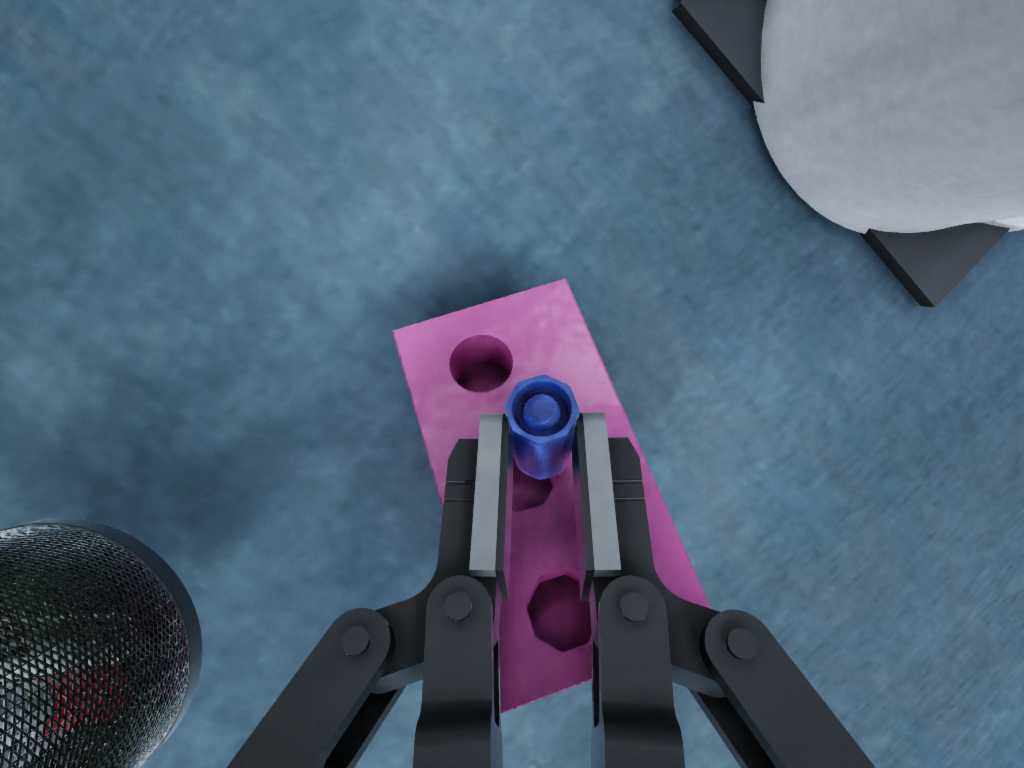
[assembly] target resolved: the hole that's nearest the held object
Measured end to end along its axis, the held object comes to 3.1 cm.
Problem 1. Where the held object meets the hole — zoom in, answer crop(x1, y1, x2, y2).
crop(460, 360, 660, 560)
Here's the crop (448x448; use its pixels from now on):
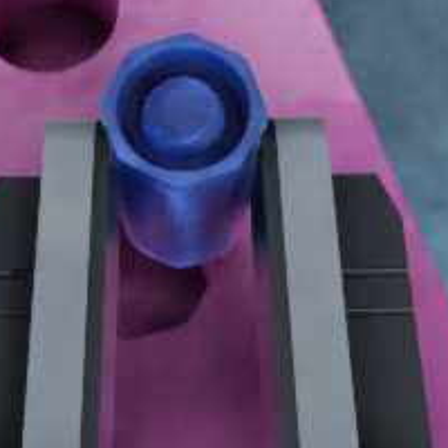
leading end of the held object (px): (183, 205)
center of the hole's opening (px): (134, 258)
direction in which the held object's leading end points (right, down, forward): [0.05, 0.41, 0.91]
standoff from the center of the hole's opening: 13.2 mm
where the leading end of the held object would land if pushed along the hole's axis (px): (182, 236)
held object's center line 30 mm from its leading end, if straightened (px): (187, 113)

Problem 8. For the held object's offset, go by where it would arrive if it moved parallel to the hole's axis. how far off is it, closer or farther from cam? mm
farther, 2.8 mm

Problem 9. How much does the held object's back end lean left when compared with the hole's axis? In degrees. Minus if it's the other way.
1
